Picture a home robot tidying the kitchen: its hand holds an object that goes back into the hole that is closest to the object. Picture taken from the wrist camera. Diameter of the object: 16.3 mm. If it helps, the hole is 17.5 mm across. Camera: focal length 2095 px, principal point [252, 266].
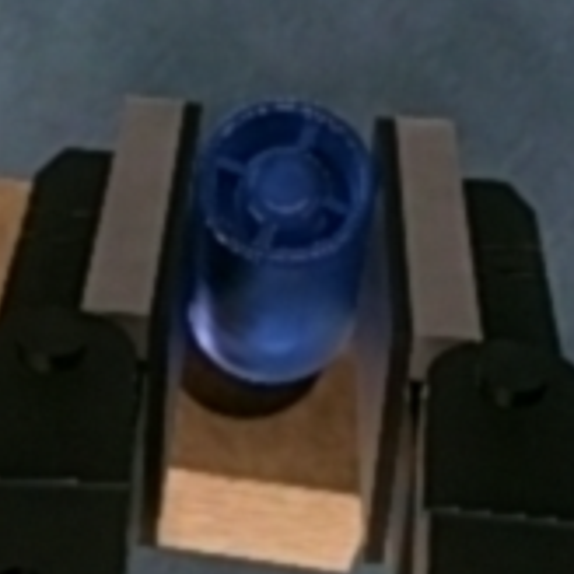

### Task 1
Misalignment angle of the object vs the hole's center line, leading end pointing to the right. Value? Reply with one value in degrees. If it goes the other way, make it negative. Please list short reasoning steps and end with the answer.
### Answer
Leading end at [272, 303]
30 mm back along its center line: [285, 179]
If it were straight, that would be at [287, 192]
The difference has a component of 3.8 px to the left
At about 11.98 px/mm, that's 3.8 / 11.98 = 0.3 mm
Its tail end leans asin(0.3 / 30) = 1° that way, so its leading end points to the right
So: 1
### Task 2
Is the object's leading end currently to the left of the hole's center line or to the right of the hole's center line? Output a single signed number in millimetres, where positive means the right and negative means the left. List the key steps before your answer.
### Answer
Leading end at [272, 303], hole at [246, 338]
Gap along the axis ≈ 17.3 mm
Pushed straight in, it lands at [265, 354]
Its miss has a component of 21.4 px to the right
Scale that way ≈ 9.54 px/mm
Offset = 21.4 / 9.54 = 2.2 mm
So: 2.2
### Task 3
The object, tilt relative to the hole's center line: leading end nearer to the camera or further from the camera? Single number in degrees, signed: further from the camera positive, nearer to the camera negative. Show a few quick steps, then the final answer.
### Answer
Leading end at [272, 303]
30 mm back along its center line: [285, 179]
If it were straight, that would be at [287, 192]
The difference has a component of 12.7 px further from the camera
At about 11.16 px/mm, that's 12.7 / 11.16 = 1.1 mm
Its tail end leans asin(1.1 / 30) = 2° that way, so its leading end points nearer to the camera
So: -2
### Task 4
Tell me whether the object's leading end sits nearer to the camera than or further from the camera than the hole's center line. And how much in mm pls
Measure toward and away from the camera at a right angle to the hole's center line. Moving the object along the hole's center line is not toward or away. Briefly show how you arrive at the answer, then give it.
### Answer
Leading end at [272, 303], hole at [246, 338]
Gap along the axis ≈ 17.3 mm
Pushed straight in, it lands at [265, 354]
Its miss has a component of 13.6 px nearer to the camera
Scale that way ≈ 9.13 px/mm
Offset = 13.6 / 9.13 = 1.5 mm
So: 1.5 mm nearer
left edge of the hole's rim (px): [163, 328]
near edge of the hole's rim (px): [236, 418]
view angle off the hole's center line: 17 degrees
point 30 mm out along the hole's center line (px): [256, 242]
